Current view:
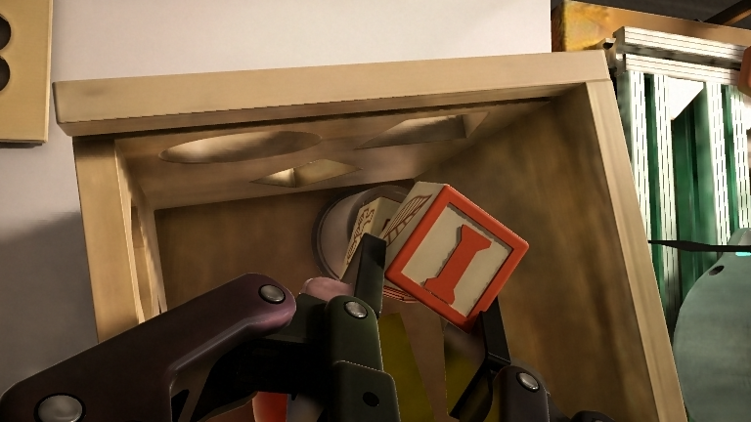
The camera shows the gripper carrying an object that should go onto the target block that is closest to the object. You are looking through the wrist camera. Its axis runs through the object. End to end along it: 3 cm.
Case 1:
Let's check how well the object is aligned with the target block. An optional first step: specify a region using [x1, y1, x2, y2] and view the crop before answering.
[320, 110, 570, 360]
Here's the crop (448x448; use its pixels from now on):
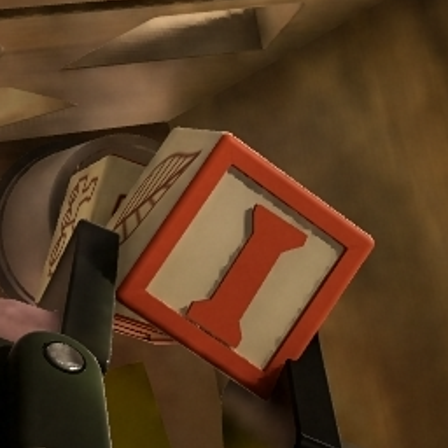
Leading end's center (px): (193, 242)
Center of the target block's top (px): (160, 248)
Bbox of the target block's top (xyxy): [66, 150, 248, 346]
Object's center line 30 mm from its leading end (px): (247, 269)
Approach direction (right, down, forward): [-0.28, 0.14, 0.95]
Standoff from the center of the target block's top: 17.9 mm
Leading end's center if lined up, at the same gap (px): (194, 240)
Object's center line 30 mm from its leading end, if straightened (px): (266, 225)
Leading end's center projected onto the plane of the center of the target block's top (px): (159, 250)
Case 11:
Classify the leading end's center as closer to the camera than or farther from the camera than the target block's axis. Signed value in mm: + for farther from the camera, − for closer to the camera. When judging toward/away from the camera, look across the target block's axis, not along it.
-0.3
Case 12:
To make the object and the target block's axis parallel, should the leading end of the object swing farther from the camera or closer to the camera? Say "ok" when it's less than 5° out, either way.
Closer
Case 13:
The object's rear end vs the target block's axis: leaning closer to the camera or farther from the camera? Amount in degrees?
Closer, 8°
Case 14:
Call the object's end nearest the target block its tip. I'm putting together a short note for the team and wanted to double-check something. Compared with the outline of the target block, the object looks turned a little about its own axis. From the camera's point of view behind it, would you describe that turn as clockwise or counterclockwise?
Clockwise
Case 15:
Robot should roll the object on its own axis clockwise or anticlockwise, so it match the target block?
anticlockwise
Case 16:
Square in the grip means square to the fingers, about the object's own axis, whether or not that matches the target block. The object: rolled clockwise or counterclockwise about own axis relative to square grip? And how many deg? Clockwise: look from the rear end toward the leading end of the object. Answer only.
Clockwise, 12°
